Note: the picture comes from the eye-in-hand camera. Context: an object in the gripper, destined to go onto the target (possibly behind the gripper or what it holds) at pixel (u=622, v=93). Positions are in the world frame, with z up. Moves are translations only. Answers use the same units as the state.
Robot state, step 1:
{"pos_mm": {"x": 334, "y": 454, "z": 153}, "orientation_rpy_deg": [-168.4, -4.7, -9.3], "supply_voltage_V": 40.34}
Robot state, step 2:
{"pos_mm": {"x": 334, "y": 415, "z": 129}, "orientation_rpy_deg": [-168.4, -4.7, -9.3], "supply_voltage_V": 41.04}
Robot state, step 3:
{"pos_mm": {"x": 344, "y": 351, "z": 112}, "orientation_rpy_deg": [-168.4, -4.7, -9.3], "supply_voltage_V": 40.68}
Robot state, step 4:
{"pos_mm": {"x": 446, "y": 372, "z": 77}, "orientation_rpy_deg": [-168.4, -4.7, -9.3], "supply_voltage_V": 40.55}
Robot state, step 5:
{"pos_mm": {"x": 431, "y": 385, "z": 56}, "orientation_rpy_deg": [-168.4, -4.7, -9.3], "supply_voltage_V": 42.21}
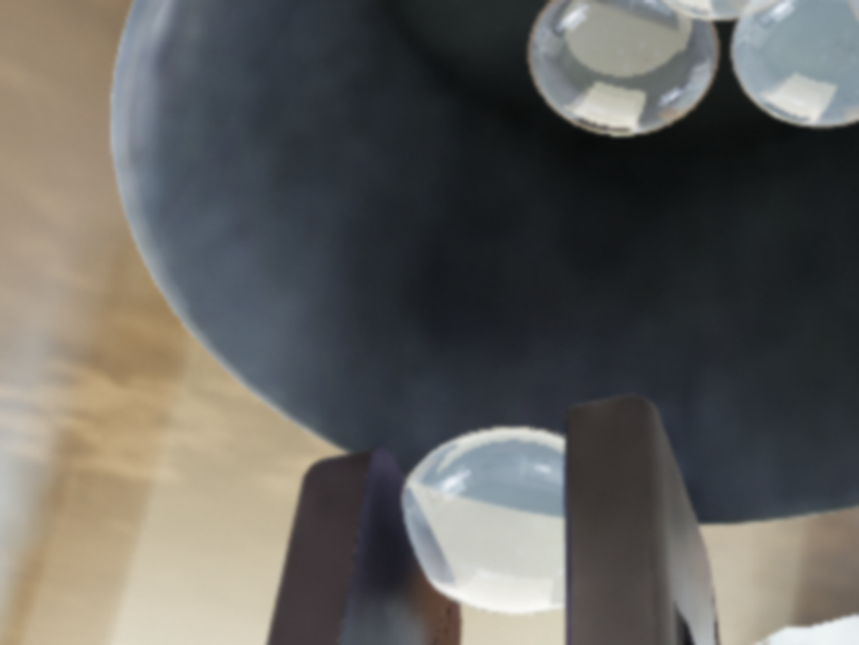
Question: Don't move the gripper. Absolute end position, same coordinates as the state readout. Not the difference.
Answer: {"x": 431, "y": 385, "z": 56}

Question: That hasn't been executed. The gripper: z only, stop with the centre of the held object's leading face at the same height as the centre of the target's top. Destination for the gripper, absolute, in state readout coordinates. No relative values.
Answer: {"x": 431, "y": 385, "z": 15}
